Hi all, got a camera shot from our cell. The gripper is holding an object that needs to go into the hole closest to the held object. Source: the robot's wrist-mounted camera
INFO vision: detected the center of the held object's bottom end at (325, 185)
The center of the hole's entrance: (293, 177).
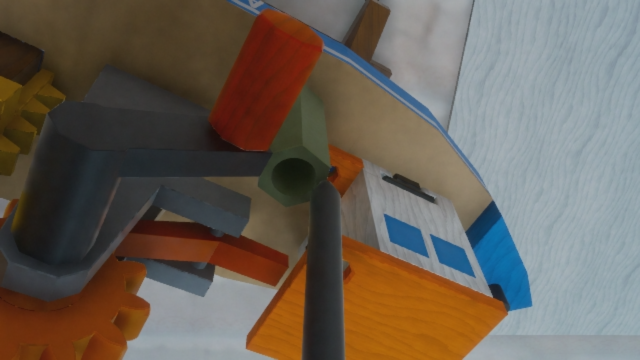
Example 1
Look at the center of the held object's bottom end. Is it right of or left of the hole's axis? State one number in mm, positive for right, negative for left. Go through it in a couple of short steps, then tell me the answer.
Leading end at (325, 185), hole at (293, 177)
Gap along the axis ≈ 1.7 mm
Pushed straight in, it lands at (325, 182)
Its miss has a component of 31.0 px right
Scale that way ≈ 3.26 px/mm
Offset = 31.0 / 3.26 = 9.5 mm
Answer: 9.5
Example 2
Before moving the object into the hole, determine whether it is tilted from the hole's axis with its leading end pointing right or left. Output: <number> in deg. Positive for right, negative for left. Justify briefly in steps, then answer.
Leading end at (325, 185)
50 mm back along its center line: (324, 303)
If it were straight, that would be at (337, 305)
The difference has a component of 13.3 px left
At about 4.37 px/mm, that's 13.3 / 4.37 = 3.0 mm
Its rear end leans asin(3.0 / 50) = 3° that way, so its leading end points right
Answer: 3
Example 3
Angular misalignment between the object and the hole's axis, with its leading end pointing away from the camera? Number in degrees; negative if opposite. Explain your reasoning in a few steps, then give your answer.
Leading end at (325, 185)
50 mm back along its center line: (324, 303)
If it were straight, that would be at (337, 305)
The difference has a component of 2.1 px towards the camera
At about 3.14 px/mm, that's 2.1 / 3.14 = 0.7 mm
Its rear end leans asin(0.7 / 50) = 1° that way, so its leading end points away from the camera
Answer: 1
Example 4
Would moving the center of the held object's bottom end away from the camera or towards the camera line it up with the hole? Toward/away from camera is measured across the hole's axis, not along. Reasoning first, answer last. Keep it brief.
Leading end at (325, 185), hole at (293, 177)
Gap along the axis ≈ 1.7 mm
Pushed straight in, it lands at (325, 182)
Its miss has a component of 6.6 px away from the camera
Scale that way ≈ 2.74 px/mm
Offset = 6.6 / 2.74 = 2.4 mm
Answer: Towards
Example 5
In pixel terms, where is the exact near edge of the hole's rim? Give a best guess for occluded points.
(292, 157)
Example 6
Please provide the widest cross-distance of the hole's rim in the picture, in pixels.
45
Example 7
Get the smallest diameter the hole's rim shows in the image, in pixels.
38
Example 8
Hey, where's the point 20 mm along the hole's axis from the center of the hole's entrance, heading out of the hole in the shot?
(294, 216)
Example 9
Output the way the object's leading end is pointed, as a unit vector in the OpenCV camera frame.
[0.02, -0.53, 0.85]
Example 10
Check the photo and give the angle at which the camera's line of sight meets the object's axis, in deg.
33
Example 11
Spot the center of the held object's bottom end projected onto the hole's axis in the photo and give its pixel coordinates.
(293, 180)
